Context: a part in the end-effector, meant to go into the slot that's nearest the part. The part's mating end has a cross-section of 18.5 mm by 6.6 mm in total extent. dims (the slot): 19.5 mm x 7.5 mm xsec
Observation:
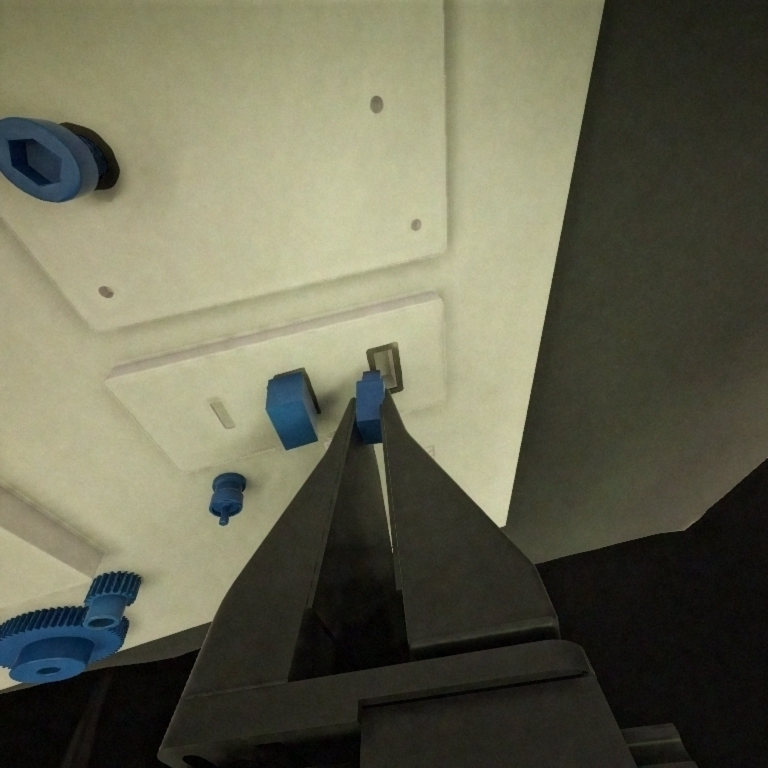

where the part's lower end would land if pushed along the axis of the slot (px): (372, 383)

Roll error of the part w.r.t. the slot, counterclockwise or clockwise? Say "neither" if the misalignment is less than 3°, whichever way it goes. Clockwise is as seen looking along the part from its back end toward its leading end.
neither

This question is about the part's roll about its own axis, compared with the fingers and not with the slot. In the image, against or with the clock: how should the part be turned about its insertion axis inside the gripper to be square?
against the clock

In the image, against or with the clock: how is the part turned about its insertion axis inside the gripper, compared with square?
with the clock
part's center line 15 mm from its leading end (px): (374, 413)

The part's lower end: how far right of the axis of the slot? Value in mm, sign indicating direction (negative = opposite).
-6.8

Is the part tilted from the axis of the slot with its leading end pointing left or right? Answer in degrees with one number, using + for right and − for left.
11.1

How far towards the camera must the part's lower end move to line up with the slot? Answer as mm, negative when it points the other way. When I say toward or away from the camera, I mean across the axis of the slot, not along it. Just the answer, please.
3.1

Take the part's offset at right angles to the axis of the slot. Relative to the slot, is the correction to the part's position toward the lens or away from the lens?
Toward the lens
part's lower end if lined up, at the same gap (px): (389, 379)

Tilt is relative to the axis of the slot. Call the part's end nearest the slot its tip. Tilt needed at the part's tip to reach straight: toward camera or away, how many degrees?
Toward, 12.0°
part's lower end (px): (375, 391)
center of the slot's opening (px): (386, 371)
